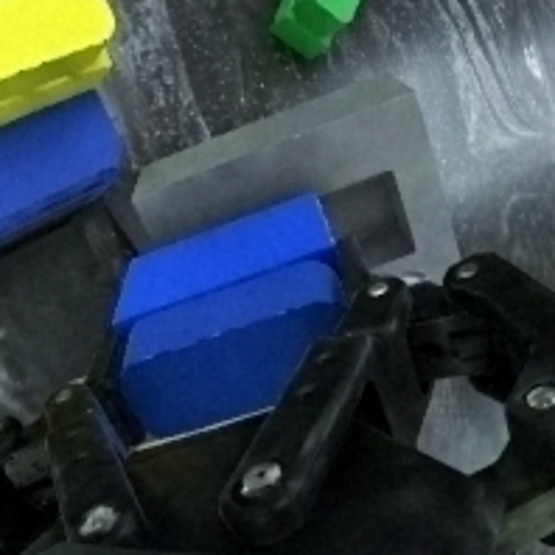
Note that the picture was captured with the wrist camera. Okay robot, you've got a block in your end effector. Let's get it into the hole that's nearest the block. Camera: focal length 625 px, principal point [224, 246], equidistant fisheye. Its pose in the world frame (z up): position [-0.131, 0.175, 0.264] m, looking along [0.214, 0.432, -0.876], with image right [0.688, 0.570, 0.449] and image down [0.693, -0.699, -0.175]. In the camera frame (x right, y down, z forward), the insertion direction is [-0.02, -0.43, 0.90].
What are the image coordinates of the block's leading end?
[237, 267]
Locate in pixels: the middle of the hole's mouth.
[316, 244]
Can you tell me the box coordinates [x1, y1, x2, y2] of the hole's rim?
[209, 168, 416, 315]
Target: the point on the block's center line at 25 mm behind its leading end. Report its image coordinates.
[239, 307]
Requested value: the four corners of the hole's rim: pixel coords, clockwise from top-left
[209, 238], [392, 168], [416, 251], [245, 315]
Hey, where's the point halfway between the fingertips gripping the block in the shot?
[239, 300]
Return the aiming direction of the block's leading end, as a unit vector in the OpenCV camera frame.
[0.00, -0.43, 0.90]
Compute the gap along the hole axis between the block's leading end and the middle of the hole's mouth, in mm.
9
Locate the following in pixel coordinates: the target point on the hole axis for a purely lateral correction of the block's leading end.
[320, 256]
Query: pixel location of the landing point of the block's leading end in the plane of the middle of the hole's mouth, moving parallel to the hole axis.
[236, 255]
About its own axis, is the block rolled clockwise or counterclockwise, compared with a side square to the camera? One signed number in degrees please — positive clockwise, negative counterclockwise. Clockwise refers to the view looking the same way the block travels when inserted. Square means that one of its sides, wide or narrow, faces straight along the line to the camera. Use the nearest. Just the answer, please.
-19
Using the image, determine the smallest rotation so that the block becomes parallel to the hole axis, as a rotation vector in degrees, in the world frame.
[0, 1, 1]
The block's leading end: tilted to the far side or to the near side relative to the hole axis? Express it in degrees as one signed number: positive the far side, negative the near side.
1
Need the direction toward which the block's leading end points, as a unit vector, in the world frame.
[-0.10, 0.69, -0.72]
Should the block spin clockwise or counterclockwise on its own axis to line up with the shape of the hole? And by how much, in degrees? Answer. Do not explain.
0°
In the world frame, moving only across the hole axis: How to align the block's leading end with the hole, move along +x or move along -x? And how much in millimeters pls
16 mm +x
